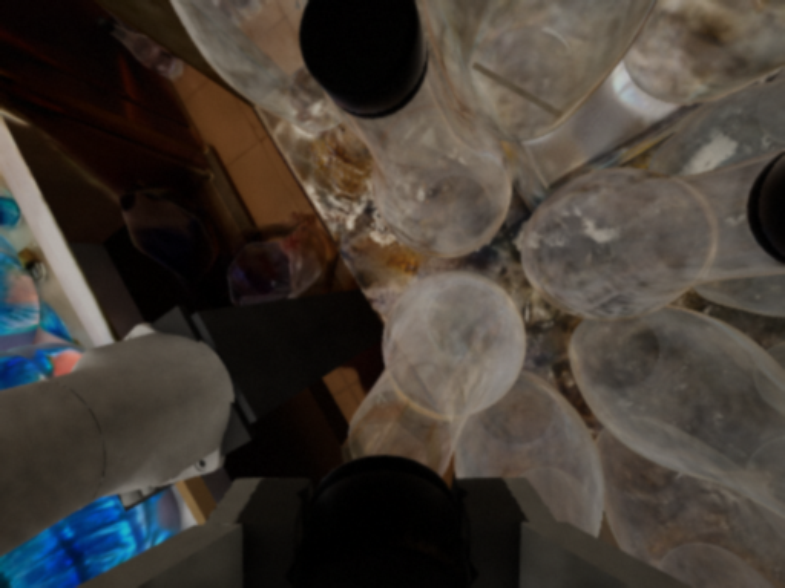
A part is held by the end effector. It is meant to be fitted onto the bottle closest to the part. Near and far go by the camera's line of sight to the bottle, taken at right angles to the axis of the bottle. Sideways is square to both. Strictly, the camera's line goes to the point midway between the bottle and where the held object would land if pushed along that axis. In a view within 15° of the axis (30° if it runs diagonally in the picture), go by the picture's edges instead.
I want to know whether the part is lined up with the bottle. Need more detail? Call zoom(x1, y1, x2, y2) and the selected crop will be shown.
zoom(250, 308, 530, 588)
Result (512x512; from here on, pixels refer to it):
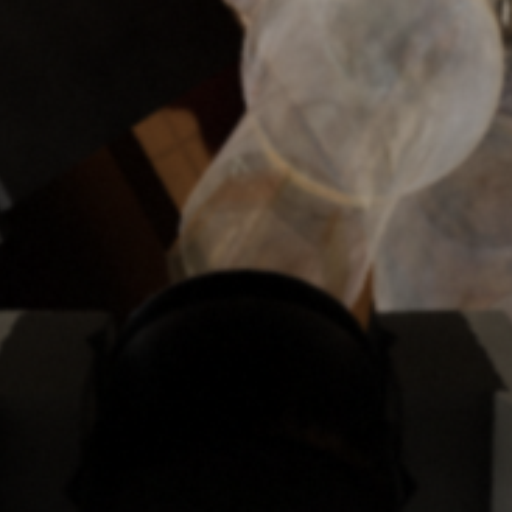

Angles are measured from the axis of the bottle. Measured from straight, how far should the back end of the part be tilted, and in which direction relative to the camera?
8°, toward the camera

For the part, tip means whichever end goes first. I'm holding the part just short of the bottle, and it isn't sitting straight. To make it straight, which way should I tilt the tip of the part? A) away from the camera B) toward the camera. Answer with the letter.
A

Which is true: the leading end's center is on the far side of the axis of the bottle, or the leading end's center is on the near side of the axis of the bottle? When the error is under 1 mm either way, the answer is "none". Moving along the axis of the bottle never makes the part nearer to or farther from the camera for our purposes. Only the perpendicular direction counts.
none

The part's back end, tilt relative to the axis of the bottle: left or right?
right

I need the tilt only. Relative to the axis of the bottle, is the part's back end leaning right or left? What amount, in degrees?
right, 19°

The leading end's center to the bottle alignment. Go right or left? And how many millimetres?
left, 3.9 mm
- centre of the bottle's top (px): (250, 285)
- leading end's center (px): (242, 375)
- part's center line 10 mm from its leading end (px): (241, 460)
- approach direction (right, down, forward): [0.23, -0.06, 0.97]
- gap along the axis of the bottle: 16.6 mm
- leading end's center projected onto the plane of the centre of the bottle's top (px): (274, 302)
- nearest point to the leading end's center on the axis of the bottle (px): (214, 354)
